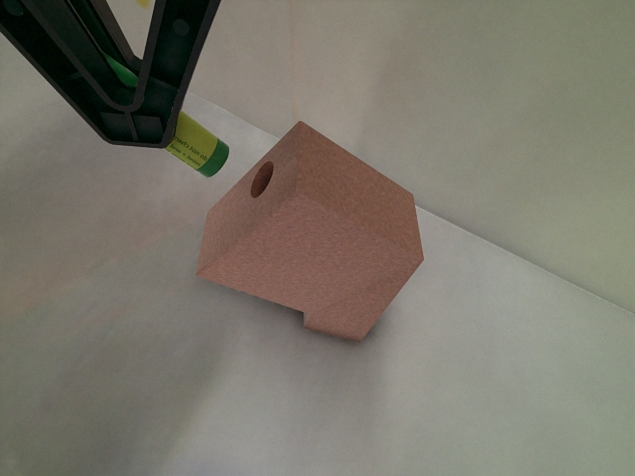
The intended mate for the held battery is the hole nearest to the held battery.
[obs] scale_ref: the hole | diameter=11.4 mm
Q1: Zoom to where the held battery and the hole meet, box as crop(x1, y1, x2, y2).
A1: crop(150, 90, 330, 270)
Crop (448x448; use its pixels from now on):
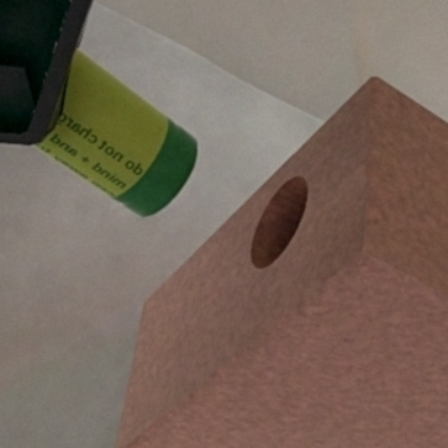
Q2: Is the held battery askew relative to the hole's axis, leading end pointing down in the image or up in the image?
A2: down
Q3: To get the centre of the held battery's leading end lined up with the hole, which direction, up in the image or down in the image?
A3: up
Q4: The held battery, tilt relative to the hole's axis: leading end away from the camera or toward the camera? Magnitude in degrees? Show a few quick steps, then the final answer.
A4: Leading end at (176, 184)
10 mm back along its center line: (97, 128)
If it were straight, that would be at (88, 138)
The difference has a component of 2.1 px toward the camera
At about 1.97 px/mm, that's 2.1 / 1.97 = 1.1 mm
Its rear end leans asin(1.1 / 10) = 6° that way, so its leading end points away from the camera
Answer: away, 6°
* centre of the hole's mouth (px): (278, 222)
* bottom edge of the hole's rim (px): (255, 267)
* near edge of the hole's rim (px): (296, 231)
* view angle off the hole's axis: 69°
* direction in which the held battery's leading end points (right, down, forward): [0.64, 0.45, 0.62]
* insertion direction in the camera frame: [0.77, 0.36, 0.53]
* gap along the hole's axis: 11.7 mm
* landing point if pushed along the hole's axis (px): (269, 231)
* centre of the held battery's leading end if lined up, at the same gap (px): (185, 173)
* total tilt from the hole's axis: 10°
